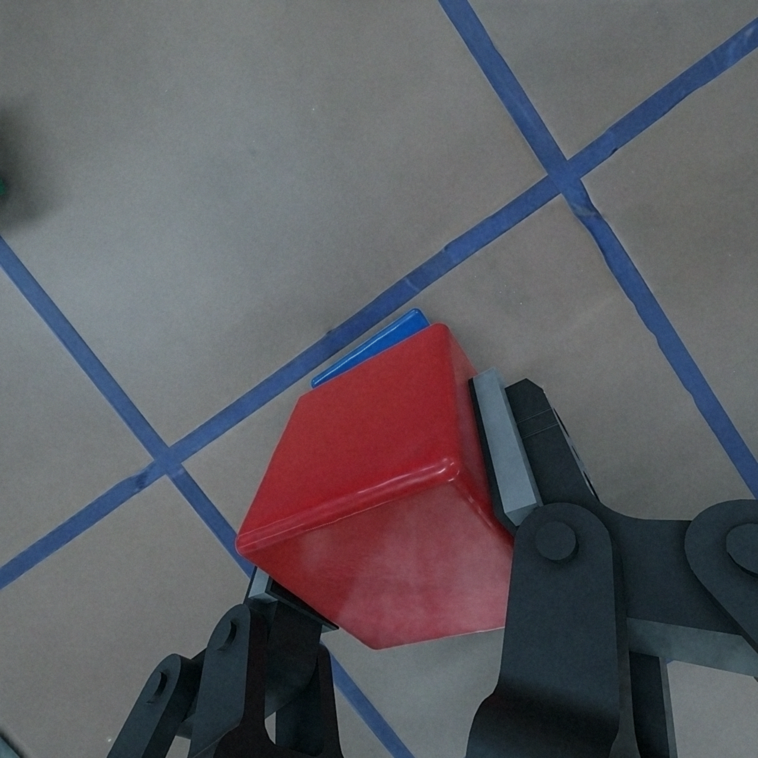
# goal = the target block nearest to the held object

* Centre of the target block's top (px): (400, 401)
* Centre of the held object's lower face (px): (410, 418)
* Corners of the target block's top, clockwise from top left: (307, 384), (417, 306), (493, 418), (383, 489)
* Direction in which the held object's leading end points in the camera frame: [0.10, -0.56, 0.82]
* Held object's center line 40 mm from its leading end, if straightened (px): (420, 466)
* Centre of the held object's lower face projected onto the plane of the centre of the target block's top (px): (406, 401)
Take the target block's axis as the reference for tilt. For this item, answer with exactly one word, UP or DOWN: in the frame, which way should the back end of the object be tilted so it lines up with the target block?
UP
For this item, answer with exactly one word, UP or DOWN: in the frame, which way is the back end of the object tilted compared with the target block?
DOWN
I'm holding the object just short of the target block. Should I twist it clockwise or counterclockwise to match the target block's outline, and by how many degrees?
Counterclockwise, 2 degrees.
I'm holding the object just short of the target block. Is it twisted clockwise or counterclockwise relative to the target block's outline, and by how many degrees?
Clockwise, 2 degrees.
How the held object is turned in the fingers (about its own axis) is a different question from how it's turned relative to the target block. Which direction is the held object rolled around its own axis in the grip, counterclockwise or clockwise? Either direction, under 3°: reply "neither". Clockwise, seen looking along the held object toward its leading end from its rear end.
neither
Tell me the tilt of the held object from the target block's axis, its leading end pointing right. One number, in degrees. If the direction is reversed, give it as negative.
4
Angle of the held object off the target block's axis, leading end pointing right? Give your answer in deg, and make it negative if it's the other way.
4
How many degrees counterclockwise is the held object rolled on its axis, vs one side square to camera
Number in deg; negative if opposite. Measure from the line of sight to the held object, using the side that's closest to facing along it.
34
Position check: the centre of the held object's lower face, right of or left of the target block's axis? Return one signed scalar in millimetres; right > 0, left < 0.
2.4
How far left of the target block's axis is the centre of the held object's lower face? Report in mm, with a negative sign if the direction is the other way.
-2.4
